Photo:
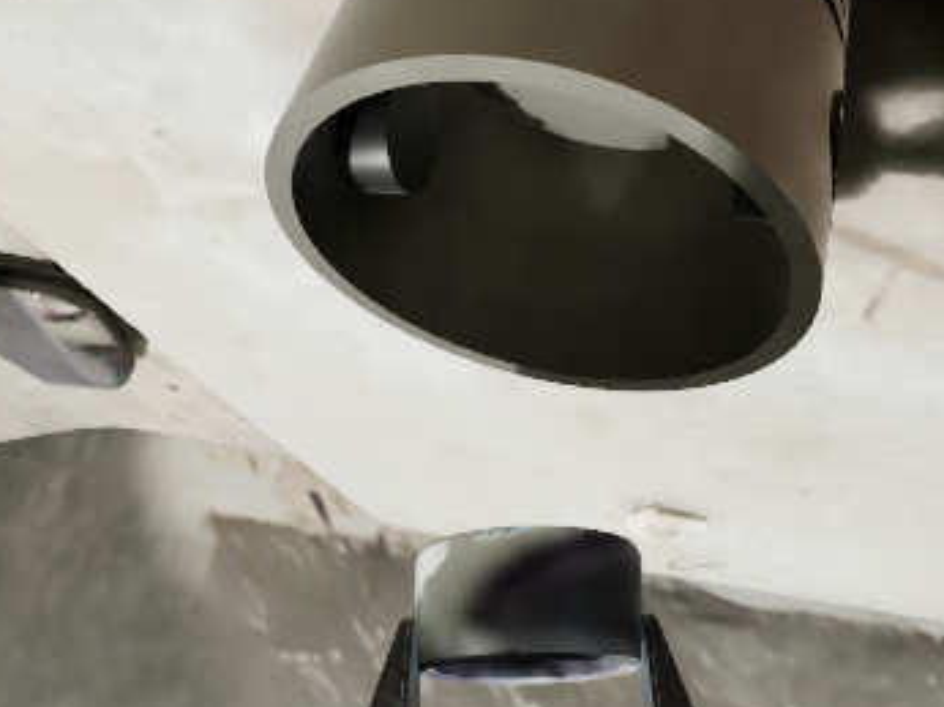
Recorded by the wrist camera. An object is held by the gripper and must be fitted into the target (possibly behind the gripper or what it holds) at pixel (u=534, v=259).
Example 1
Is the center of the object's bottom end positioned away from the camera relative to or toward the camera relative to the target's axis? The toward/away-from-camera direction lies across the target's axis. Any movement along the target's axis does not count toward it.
Away
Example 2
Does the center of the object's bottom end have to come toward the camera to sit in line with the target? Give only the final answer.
Yes
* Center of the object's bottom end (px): (528, 554)
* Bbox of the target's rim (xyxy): [290, 80, 792, 380]
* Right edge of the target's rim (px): (778, 330)
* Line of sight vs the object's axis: 76°
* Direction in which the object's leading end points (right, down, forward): [-0.02, -0.96, 0.29]
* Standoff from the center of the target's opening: 23.1 mm
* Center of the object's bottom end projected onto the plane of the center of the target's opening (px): (569, 398)
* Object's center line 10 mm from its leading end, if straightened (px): (510, 626)
